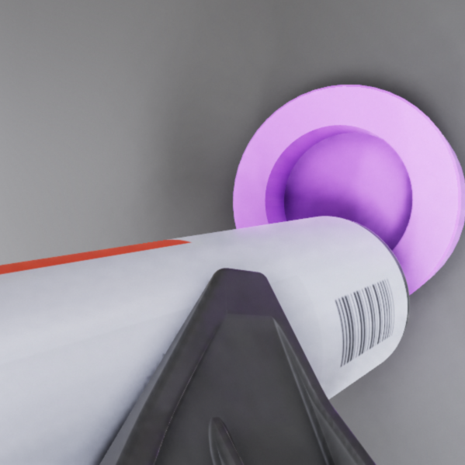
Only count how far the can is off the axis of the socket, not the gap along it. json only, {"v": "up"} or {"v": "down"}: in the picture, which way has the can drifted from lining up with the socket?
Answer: {"v": "down"}
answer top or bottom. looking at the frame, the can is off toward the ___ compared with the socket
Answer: bottom
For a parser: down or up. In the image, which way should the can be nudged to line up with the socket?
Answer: up
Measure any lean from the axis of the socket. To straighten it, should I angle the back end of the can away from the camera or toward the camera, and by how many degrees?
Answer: Toward the camera, 13 degrees
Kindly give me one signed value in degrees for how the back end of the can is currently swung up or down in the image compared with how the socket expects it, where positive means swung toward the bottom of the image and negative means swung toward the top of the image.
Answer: +2°
